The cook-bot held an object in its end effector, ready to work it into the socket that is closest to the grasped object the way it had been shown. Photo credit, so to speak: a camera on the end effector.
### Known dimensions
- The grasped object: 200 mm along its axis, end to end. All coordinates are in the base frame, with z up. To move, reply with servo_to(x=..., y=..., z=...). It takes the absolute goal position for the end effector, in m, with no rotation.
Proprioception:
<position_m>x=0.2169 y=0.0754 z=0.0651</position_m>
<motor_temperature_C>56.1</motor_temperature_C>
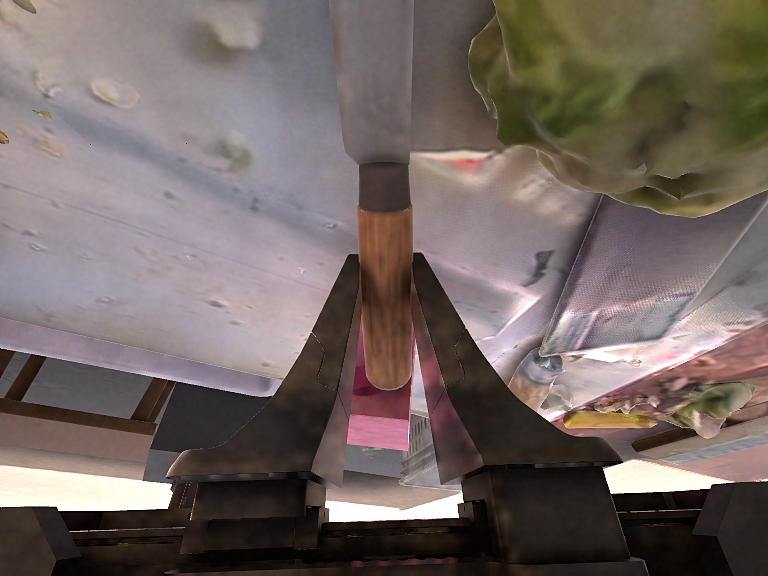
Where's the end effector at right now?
x=0.2169 y=0.0754 z=0.0651

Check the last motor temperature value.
56.1 C
